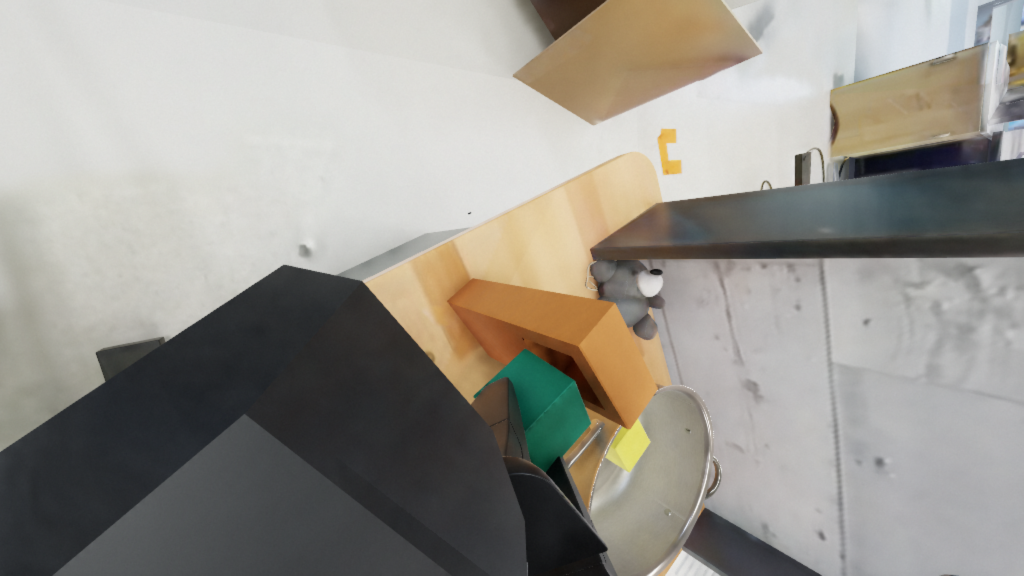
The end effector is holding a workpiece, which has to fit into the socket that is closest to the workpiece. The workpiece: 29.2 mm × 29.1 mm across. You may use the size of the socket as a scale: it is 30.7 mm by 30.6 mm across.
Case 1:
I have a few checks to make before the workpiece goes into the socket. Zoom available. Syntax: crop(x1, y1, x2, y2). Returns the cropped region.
crop(510, 310, 660, 460)
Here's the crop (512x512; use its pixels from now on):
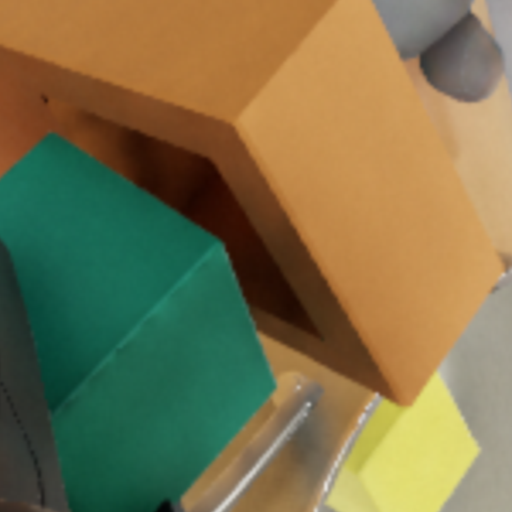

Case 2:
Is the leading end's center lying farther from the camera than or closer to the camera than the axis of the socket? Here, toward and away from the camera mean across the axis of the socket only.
farther

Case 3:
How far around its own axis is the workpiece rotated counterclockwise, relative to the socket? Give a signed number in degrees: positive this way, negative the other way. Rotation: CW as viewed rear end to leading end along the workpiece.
-11

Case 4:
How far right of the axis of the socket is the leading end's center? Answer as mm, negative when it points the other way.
2.1

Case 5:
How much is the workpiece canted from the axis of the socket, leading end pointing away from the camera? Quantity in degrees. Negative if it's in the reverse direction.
1

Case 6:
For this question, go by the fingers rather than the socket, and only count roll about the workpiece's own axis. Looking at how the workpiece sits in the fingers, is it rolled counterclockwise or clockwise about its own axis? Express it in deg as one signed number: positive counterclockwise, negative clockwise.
-14

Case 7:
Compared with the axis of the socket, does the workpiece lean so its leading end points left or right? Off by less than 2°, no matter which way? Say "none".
right

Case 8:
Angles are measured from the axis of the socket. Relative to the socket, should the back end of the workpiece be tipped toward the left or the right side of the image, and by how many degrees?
Toward the right side, 4 degrees

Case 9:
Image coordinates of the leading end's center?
[164, 255]

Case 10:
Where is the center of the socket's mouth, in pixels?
[176, 212]

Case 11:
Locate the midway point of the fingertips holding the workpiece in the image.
[18, 335]

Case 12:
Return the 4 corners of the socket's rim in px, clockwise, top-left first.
[39, 93], [211, 159], [325, 342], [149, 253]

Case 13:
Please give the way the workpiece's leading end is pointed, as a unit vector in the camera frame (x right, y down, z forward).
[0.72, -0.59, 0.36]

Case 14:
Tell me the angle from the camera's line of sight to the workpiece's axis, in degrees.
74

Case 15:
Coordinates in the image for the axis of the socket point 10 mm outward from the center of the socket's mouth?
[122, 276]

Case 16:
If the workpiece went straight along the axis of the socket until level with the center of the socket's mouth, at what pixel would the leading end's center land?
[179, 237]
